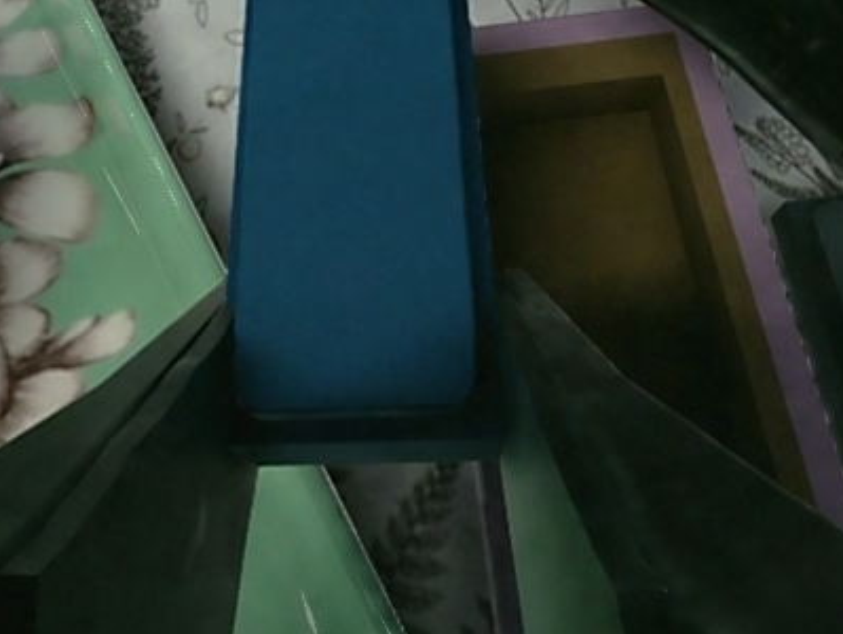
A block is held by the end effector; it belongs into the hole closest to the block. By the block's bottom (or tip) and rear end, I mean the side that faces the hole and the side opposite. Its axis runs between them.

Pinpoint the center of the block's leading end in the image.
[371, 224]

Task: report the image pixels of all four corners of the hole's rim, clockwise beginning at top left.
[469, 96], [662, 73], [780, 489], [536, 513]

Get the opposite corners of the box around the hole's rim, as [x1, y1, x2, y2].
[469, 73, 780, 513]

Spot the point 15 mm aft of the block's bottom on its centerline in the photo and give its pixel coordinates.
[359, 184]

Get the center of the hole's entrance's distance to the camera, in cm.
14.8 cm

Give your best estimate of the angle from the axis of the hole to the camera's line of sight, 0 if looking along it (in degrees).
18 degrees

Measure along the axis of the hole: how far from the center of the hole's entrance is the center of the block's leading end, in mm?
16.9 mm

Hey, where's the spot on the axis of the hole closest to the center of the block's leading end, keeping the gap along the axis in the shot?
[623, 235]

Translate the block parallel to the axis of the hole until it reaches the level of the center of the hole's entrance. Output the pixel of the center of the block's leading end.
[381, 258]

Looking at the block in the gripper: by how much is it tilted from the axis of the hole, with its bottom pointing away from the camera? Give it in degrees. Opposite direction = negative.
-1

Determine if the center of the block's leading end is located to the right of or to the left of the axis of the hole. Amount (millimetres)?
Left, 35.4 mm

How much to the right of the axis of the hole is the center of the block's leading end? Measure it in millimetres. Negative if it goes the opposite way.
-35.4
